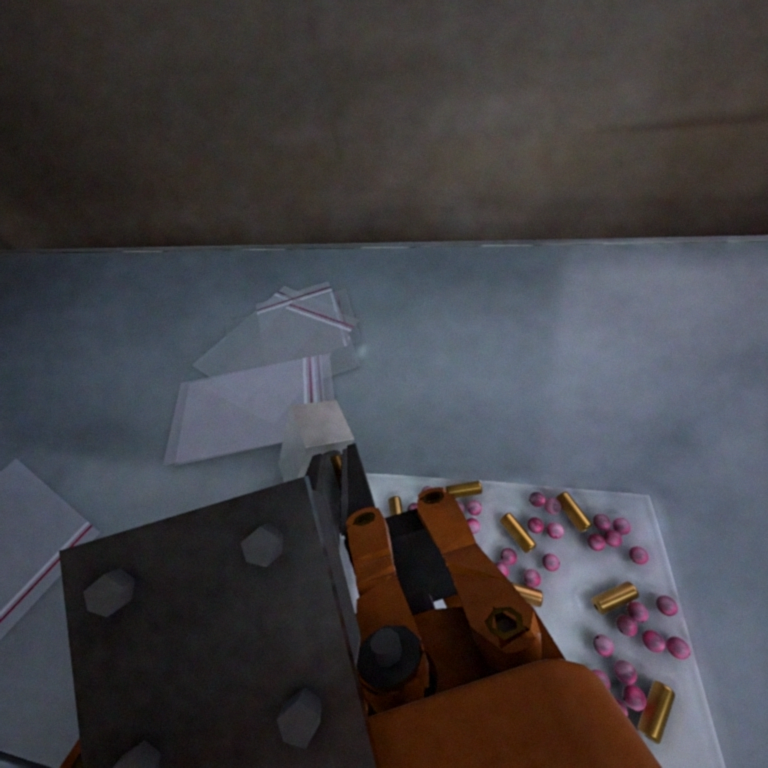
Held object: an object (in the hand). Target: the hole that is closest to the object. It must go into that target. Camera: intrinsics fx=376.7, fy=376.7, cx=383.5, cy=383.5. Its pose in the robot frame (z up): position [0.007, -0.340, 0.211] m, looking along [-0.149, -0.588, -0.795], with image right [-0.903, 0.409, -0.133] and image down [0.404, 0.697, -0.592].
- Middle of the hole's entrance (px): [329, 458]
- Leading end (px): [334, 458]
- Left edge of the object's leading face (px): [327, 461]
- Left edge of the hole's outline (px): [317, 463]
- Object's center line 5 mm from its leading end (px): [337, 467]
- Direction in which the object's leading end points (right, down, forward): [-0.40, -0.71, 0.58]
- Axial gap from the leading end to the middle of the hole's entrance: 6 mm
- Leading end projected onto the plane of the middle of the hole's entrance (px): [330, 448]
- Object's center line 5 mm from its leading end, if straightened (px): [337, 467]
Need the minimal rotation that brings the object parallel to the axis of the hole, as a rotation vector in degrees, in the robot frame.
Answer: [1, 0, 0]
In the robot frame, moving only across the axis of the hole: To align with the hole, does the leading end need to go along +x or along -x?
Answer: +x
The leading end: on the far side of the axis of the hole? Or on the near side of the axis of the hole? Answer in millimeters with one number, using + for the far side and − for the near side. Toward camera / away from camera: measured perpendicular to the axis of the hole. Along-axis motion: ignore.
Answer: -8
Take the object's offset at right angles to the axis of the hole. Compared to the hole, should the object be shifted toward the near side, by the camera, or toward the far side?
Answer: Toward the far side, 8 mm.
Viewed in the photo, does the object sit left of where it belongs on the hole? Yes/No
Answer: No
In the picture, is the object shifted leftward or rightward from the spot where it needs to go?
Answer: It's shifted rightward.
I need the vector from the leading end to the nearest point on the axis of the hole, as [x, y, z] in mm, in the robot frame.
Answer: [2.7, 0.0, -7.8]
